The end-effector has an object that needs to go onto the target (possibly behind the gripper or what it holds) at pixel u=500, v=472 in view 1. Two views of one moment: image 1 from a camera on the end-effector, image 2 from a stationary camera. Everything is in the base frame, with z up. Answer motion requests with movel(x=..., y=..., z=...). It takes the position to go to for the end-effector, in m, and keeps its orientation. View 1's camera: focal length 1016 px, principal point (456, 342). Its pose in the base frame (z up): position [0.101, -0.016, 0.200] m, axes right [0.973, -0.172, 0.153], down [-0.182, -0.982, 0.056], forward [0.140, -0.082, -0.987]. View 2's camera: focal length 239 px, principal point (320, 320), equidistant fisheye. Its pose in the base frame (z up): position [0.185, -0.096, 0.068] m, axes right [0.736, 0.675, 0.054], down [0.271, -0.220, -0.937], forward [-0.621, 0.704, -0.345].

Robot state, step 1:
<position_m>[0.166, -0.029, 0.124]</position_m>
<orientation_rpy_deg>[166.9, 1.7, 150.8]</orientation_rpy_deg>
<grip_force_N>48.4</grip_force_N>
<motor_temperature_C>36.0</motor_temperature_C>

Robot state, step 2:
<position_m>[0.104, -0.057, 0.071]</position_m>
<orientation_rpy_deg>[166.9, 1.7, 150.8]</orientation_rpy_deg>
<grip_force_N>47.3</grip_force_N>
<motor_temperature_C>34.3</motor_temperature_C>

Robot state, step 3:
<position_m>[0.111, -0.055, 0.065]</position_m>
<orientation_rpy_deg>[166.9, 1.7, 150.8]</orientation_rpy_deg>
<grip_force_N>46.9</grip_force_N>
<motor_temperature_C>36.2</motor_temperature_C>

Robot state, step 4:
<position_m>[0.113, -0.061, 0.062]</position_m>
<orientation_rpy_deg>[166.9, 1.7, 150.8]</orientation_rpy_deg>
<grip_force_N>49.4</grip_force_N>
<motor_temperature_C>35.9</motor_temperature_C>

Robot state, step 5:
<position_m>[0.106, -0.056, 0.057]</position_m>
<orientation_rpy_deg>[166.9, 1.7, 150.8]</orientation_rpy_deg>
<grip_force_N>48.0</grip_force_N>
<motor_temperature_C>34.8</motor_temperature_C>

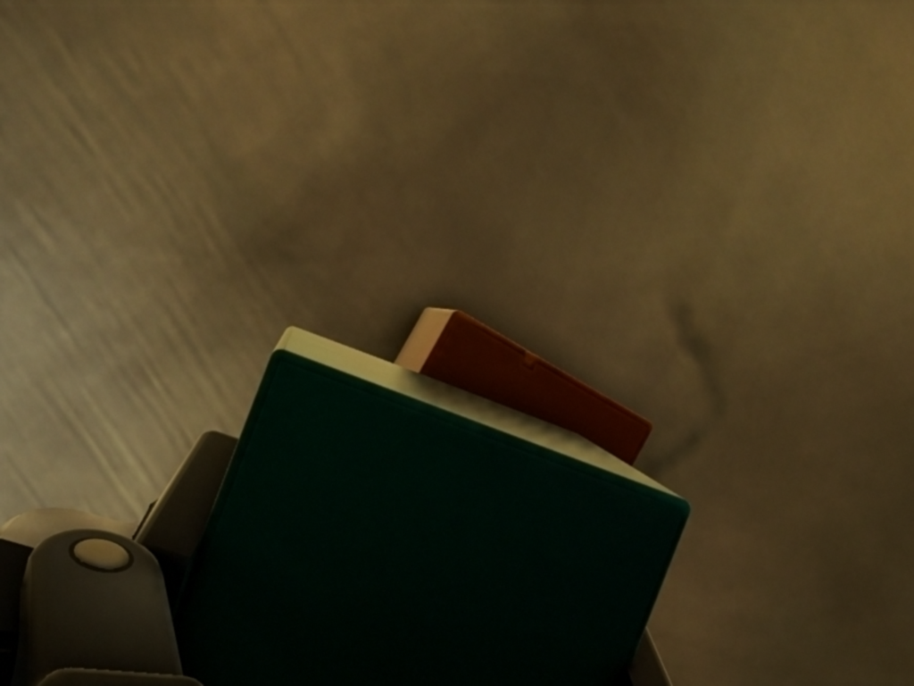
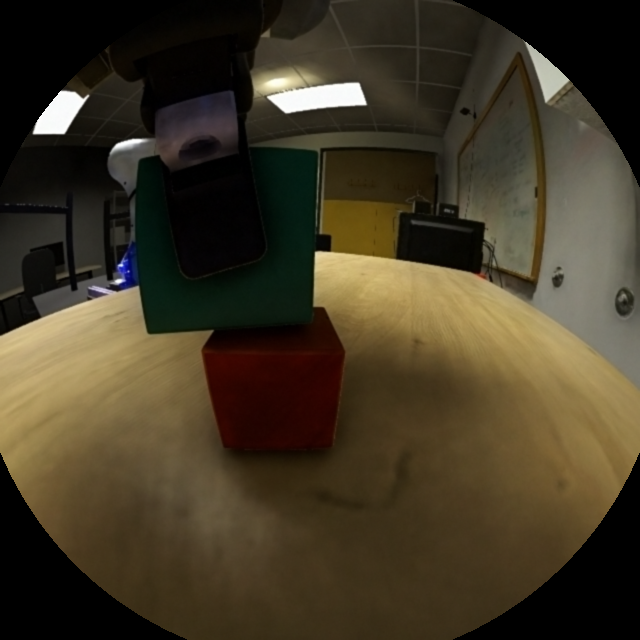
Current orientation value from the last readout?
[166.9, 1.7, 150.8]
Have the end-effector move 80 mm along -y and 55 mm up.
movel(x=0.106, y=-0.136, z=0.112)
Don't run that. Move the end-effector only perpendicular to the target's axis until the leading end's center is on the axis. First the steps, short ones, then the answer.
Now at [0.106, -0.056, 0.057]
Move by [0.021, 0.005, 0.000]
x: 0.106 + 0.021 = 0.127
y: -0.056 + 0.005 = -0.051
z: 0.057 + 0.000 = 0.057
Answer: movel(x=0.127, y=-0.051, z=0.057)
